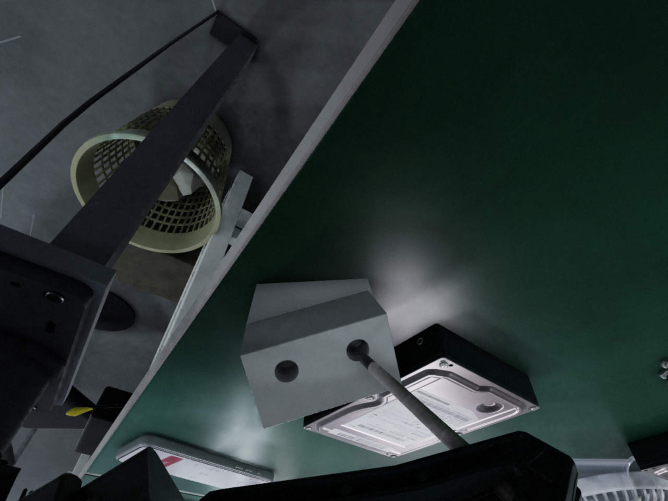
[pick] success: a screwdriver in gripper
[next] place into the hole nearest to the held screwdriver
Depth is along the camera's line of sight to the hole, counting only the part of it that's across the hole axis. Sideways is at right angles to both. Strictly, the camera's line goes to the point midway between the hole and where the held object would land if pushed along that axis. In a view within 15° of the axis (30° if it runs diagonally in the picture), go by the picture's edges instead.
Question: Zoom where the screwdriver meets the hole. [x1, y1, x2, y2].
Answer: [310, 310, 410, 410]
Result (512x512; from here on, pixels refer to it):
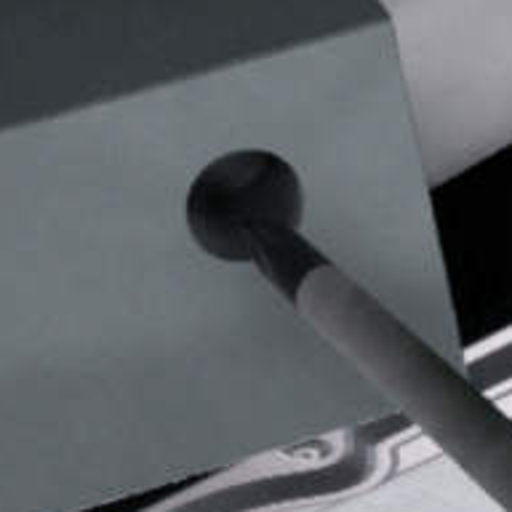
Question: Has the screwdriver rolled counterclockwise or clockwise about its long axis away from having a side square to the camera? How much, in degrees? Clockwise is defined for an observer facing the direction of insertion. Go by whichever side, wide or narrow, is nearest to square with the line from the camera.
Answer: 31° clockwise
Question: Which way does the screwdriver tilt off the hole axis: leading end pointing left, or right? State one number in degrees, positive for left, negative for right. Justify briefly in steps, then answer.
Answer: Leading end at (248, 224)
30 mm back along its center line: (428, 386)
If it were straight, that would be at (339, 418)
The difference has a component of 94.2 px right
At about 13.8 px/mm, that's 94.2 / 13.8 = 6.8 mm
Its rear end leans asin(6.8 / 30) = 13° that way, so its leading end points left
So: 13
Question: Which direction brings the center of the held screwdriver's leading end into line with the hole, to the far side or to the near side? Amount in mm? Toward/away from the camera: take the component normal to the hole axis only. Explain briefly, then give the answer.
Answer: Leading end at (248, 224), hole at (245, 206)
Gap along the axis ≈ 2.3 mm
Pushed straight in, it lands at (242, 212)
Its miss has a component of 4.5 px to the far side
Scale that way ≈ 10.18 px/mm
Offset = 4.5 / 10.18 = 0.4 mm
So: 0.4 mm to the near side
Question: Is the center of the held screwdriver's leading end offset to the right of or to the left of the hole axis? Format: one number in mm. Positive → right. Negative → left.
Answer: -0.4
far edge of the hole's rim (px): (268, 255)
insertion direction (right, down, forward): [-0.15, -0.19, 0.97]
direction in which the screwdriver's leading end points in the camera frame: [-0.37, -0.13, 0.92]
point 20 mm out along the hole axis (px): (300, 322)
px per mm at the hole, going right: 11.3
